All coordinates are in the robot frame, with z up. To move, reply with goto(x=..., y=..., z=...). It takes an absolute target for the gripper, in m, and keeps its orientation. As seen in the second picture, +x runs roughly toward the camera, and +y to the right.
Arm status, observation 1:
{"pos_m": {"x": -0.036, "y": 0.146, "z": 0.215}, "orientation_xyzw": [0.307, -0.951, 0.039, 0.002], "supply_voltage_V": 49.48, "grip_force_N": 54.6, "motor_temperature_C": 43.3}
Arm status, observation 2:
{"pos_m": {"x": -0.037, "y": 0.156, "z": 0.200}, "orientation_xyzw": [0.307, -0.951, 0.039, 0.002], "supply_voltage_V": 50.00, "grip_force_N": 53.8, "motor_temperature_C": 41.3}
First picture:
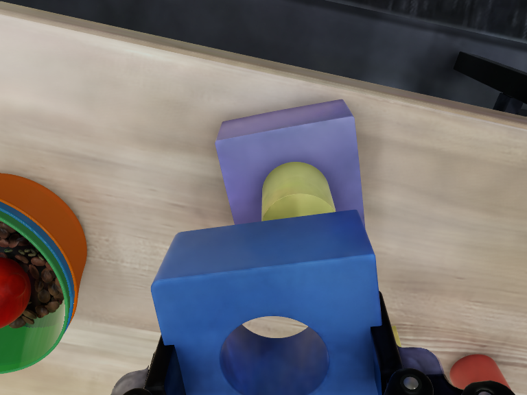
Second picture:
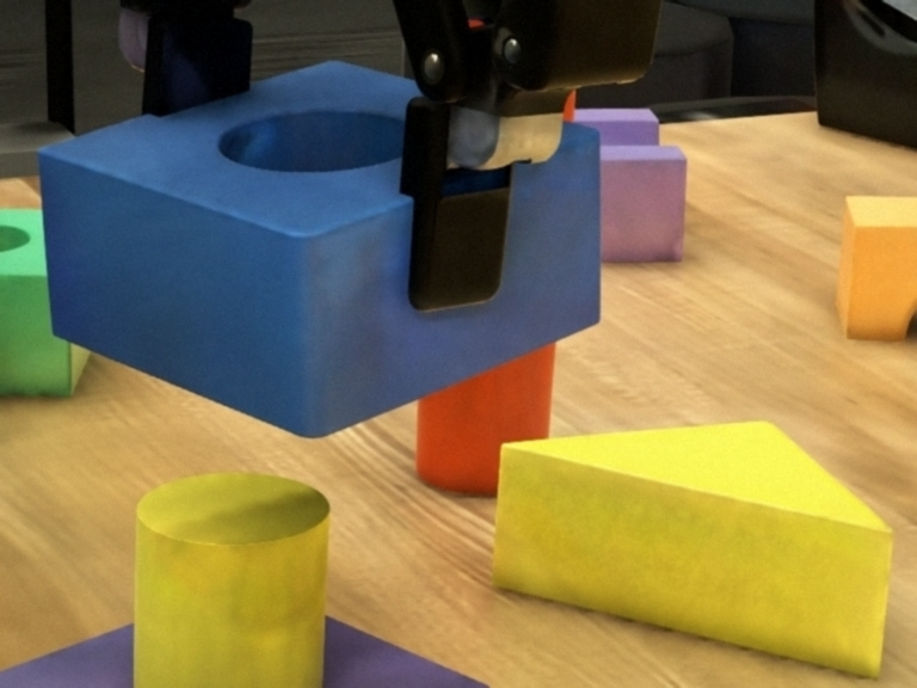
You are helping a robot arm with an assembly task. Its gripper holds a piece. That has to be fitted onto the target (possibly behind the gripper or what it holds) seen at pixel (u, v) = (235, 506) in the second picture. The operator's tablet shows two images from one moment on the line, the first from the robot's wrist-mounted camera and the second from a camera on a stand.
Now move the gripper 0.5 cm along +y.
goto(x=-0.037, y=0.161, z=0.200)
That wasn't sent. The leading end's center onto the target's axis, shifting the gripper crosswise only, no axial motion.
goto(x=-0.041, y=0.138, z=0.200)
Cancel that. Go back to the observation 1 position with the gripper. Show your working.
Now at {"x": -0.037, "y": 0.156, "z": 0.200}
Move by {"x": 0.001, "y": -0.010, "z": 0.015}
x: -0.037 + 0.001 = -0.036
y: 0.156 - 0.010 = 0.146
z: 0.200 + 0.015 = 0.215
Answer: goto(x=-0.036, y=0.146, z=0.215)
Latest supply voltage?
50.00 V
